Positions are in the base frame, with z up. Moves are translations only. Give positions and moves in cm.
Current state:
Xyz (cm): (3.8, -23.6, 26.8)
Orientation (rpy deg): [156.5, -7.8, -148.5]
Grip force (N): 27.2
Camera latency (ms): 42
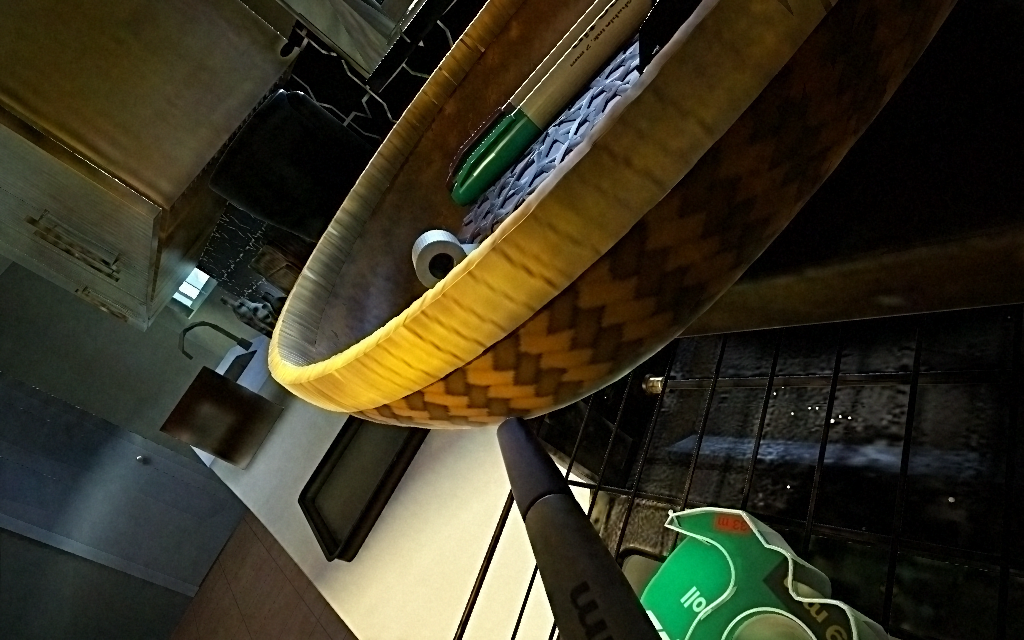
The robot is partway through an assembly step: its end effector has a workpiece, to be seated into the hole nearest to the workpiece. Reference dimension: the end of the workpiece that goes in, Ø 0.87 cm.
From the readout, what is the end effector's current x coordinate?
3.8
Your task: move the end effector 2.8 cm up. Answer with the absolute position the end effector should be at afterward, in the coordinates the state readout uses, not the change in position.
(3.8, -23.6, 29.6)
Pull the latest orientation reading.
[156.5, -7.8, -148.5]
